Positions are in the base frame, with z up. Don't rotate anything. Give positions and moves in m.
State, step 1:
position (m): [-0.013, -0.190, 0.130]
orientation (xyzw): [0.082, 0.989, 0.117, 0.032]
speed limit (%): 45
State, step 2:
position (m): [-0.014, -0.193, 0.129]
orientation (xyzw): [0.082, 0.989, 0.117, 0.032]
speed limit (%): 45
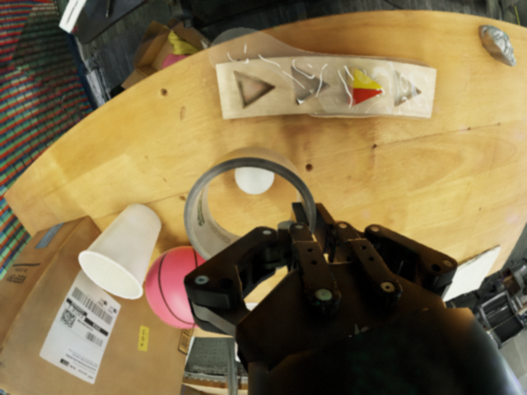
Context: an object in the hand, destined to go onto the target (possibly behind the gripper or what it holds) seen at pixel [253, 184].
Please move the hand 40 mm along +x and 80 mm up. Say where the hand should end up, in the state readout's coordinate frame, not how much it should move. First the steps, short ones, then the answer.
Now at [-0.014, -0.193, 0.129]
Move by [0.040, 0.000, 0.080]
x: -0.014 + 0.040 = 0.026
y: -0.193 + 0.000 = -0.193
z: 0.129 + 0.080 = 0.209
=> [0.026, -0.193, 0.209]
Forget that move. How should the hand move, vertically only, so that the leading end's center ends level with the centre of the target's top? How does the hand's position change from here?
[0.000, 0.000, -0.021]
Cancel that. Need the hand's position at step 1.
[-0.013, -0.190, 0.130]
